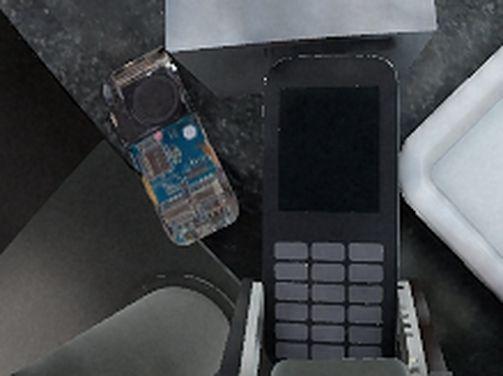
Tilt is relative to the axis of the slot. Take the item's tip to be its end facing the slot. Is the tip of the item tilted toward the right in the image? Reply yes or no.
yes
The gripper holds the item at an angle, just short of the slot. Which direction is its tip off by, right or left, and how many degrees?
Right, 5 degrees
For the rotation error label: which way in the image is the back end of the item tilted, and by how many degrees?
Left, 5°
